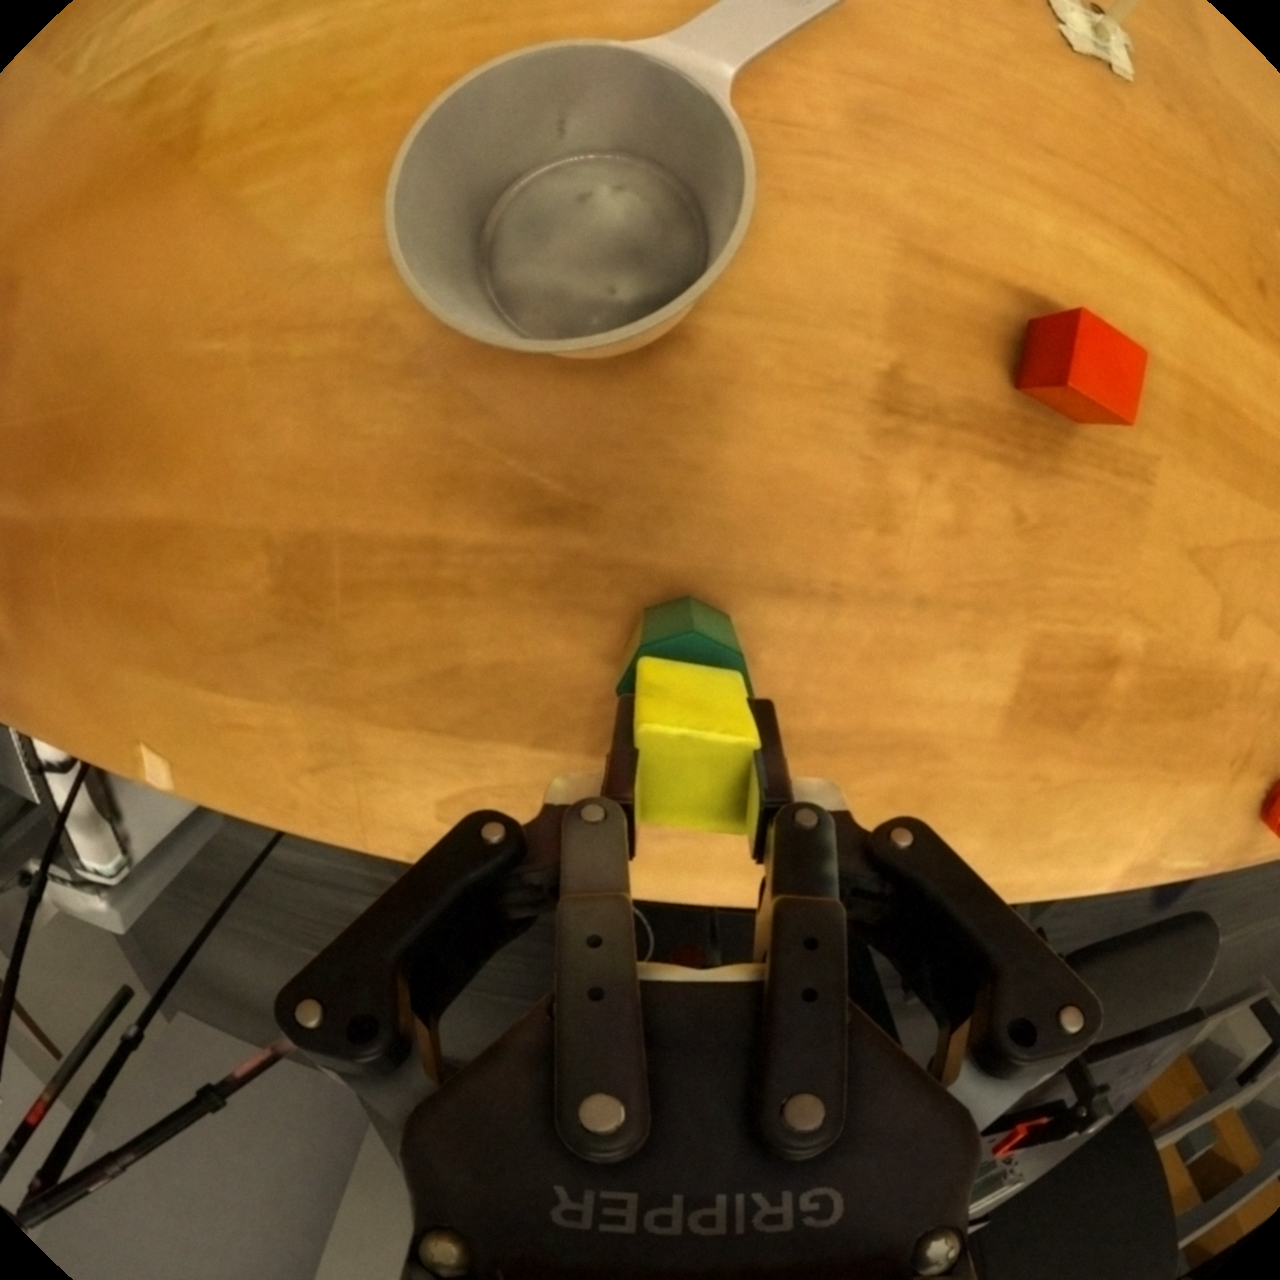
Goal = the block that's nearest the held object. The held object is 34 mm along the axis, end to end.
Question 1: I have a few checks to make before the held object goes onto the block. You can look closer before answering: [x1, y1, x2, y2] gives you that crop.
[470, 500, 760, 790]
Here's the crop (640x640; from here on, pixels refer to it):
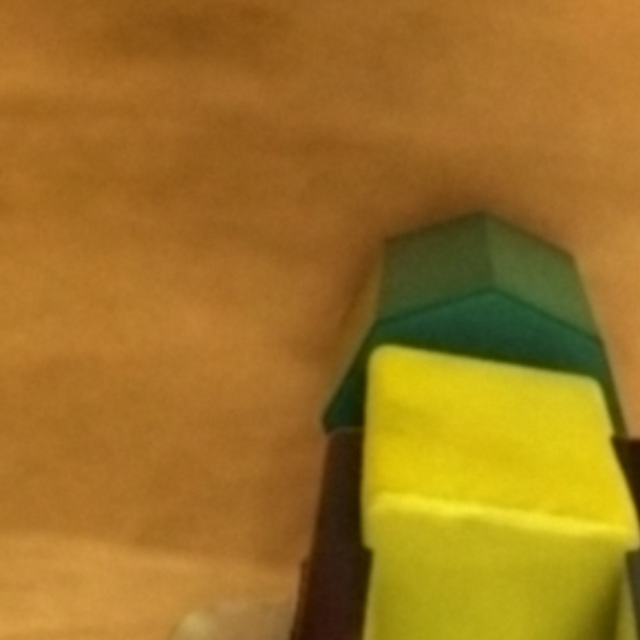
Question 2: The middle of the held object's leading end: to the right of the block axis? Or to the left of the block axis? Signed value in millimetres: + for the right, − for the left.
0.5
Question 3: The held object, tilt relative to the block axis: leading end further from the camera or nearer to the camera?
nearer
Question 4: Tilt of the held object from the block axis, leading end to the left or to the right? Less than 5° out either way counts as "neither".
neither
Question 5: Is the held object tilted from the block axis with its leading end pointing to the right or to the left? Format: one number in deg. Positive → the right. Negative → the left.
-0.4
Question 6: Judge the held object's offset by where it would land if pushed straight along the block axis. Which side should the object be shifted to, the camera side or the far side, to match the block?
The camera side, 1.9 mm.
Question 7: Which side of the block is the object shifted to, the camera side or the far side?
The far side, 1.9 mm.
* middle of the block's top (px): (477, 437)
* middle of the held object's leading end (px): (483, 461)
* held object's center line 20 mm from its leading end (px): (491, 553)
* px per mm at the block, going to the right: 7.9
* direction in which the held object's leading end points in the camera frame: [0.03, -0.41, 0.91]
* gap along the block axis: 3.4 mm
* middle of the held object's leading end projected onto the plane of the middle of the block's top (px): (482, 450)
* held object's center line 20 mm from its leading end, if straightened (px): (489, 540)
